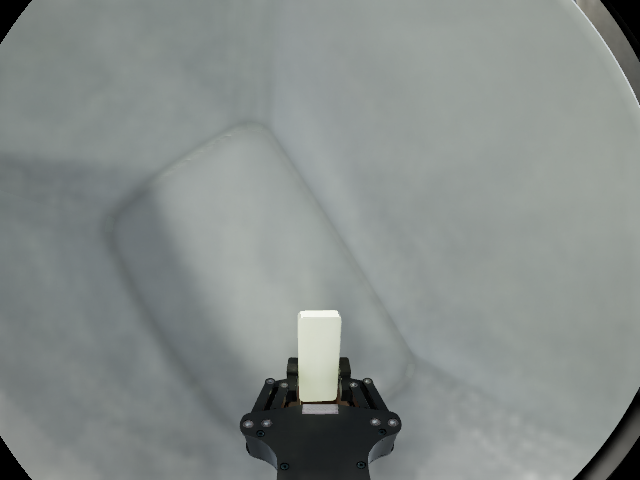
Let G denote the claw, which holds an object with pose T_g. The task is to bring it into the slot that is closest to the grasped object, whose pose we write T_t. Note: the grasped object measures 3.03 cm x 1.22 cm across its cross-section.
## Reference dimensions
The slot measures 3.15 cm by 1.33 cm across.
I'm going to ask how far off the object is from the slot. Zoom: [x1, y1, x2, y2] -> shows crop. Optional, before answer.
[260, 290, 410, 440]
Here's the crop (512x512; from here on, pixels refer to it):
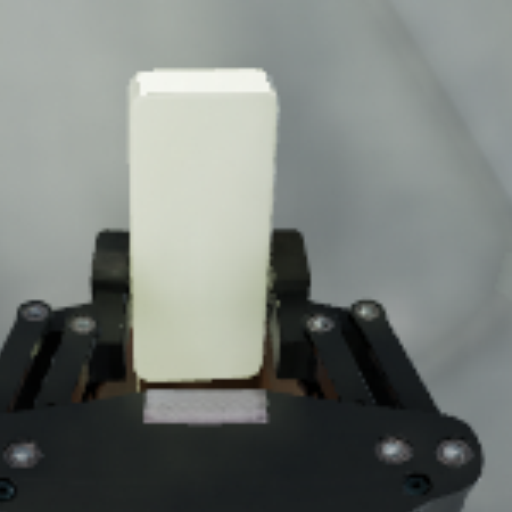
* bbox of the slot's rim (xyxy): [135, 356, 274, 412]
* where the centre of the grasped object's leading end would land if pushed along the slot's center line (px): (197, 375)
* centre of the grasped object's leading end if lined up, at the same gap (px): (204, 375)
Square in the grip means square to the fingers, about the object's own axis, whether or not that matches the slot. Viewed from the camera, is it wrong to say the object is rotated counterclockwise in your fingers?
No
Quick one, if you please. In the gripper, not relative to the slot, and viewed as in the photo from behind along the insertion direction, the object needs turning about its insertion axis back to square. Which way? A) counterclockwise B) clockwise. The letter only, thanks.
B
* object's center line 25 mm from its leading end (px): (198, 289)
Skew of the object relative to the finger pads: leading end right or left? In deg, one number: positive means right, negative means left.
-0.1
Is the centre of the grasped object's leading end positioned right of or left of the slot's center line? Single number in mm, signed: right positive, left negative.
-1.7
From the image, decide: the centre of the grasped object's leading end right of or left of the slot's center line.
left
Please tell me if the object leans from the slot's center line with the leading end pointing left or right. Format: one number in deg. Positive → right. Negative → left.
-0.9
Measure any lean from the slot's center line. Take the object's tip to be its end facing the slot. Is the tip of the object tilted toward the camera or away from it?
toward
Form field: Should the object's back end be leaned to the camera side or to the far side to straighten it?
The back end should be leaned 8.2° to the camera side.
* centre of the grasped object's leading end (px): (197, 366)
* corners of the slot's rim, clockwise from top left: (135, 371), (261, 356), (274, 395), (142, 412)
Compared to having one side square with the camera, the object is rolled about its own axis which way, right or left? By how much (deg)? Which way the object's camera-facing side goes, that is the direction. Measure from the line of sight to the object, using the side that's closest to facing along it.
5.4° right
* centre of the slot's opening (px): (204, 384)
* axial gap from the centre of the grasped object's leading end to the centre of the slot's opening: 3.7 mm
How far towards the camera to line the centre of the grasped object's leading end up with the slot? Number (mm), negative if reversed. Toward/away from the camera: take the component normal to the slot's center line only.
2.8
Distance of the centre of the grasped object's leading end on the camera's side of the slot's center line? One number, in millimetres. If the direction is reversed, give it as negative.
-2.8
